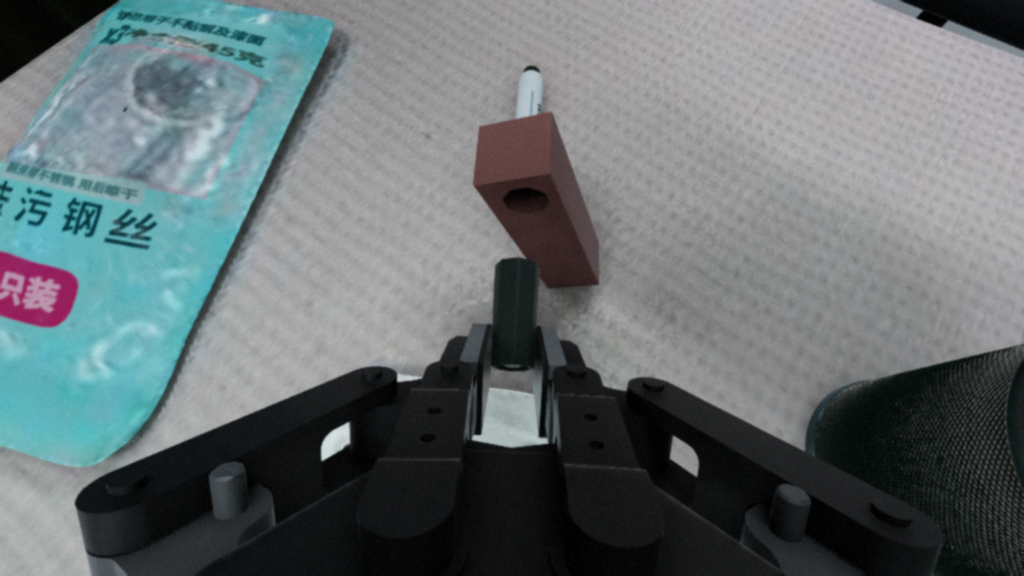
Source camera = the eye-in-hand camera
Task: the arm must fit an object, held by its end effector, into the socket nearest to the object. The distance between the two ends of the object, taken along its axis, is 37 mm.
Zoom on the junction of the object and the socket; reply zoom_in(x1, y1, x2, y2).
zoom_in(410, 130, 670, 390)
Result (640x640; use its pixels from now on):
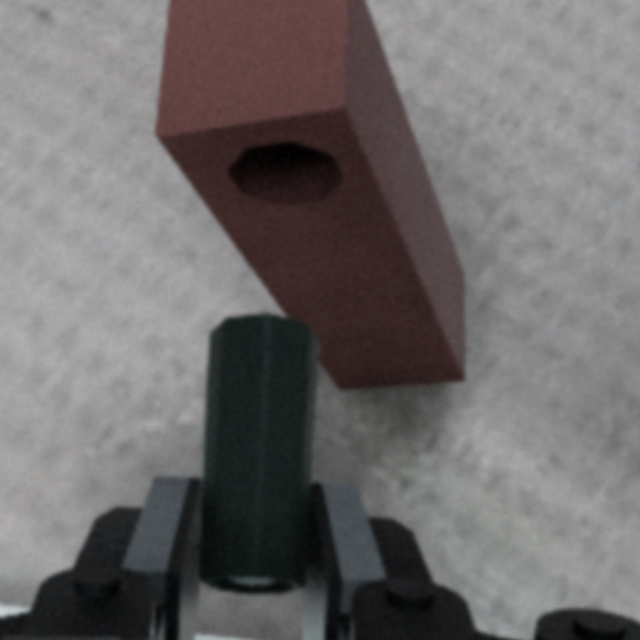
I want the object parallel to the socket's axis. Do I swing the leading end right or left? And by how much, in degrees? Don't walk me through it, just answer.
1° right
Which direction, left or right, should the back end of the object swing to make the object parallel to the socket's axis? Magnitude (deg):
1° left
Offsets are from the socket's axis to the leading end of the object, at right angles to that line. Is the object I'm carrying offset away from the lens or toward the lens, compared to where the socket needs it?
It's offset away from the lens.
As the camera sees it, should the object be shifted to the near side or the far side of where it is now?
the near side
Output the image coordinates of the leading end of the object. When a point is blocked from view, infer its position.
[264, 335]
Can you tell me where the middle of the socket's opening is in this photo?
[286, 175]
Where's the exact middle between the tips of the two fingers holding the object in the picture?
[251, 563]
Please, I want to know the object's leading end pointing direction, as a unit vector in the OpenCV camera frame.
[0.05, -0.93, 0.37]
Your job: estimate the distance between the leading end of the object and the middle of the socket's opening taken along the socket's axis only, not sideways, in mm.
23
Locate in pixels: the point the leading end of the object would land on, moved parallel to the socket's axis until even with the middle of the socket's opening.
[272, 198]
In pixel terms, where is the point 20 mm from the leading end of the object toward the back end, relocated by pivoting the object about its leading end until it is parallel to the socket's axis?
[256, 466]
